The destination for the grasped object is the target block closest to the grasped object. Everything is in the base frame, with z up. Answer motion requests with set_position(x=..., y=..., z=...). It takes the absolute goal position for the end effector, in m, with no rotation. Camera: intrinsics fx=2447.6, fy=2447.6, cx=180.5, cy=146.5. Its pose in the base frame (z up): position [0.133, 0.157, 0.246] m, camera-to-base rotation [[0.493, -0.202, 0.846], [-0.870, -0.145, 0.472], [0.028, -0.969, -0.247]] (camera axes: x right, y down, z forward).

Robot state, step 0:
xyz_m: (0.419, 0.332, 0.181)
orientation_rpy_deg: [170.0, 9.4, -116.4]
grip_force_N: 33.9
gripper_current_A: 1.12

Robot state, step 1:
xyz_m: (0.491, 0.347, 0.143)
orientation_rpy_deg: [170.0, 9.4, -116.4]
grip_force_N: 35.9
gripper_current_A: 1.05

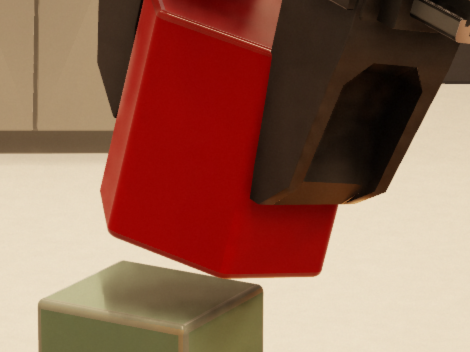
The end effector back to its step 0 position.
set_position(x=0.419, y=0.332, z=0.181)
